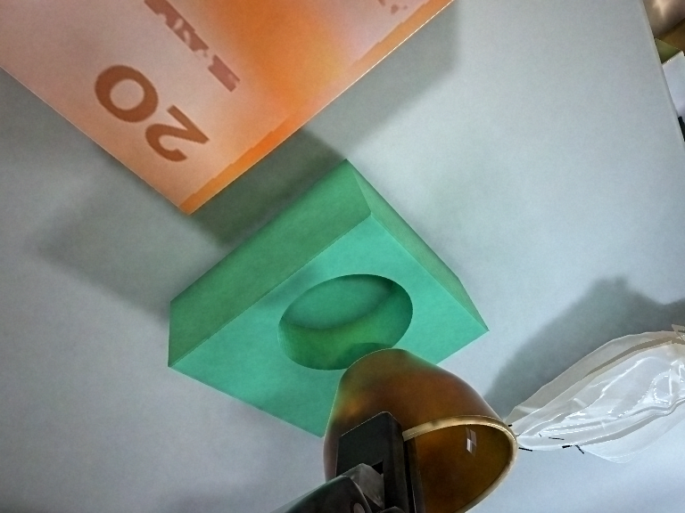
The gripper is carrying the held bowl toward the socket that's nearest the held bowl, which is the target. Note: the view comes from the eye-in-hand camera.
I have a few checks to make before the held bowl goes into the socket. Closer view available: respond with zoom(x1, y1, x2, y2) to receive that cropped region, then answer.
zoom(190, 173, 530, 513)
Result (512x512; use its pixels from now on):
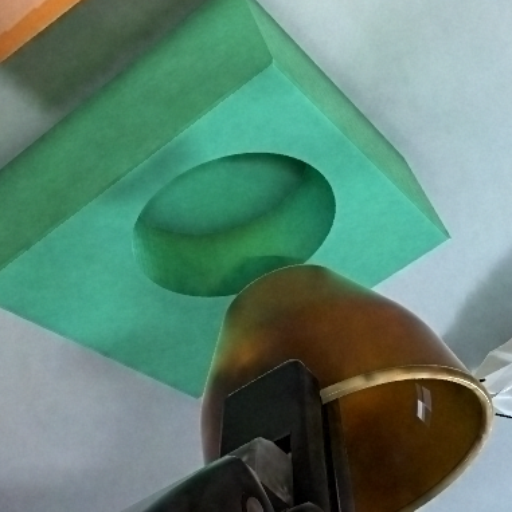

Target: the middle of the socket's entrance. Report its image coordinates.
[236, 230]

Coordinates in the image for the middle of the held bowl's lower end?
[283, 307]

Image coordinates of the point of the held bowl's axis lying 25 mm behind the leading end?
[316, 380]

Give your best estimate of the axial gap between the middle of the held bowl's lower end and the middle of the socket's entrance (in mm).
33.5

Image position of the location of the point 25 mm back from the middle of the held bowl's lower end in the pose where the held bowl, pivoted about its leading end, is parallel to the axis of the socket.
[309, 384]

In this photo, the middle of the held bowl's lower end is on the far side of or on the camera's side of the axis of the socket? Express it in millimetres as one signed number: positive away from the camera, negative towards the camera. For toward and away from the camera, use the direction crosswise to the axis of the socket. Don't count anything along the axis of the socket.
-1.0

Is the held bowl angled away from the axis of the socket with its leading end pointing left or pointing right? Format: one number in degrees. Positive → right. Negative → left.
-5

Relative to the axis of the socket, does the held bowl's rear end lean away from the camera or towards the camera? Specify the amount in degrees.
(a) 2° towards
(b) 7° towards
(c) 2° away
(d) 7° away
a

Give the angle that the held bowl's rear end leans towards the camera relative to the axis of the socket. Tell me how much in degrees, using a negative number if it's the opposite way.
+2
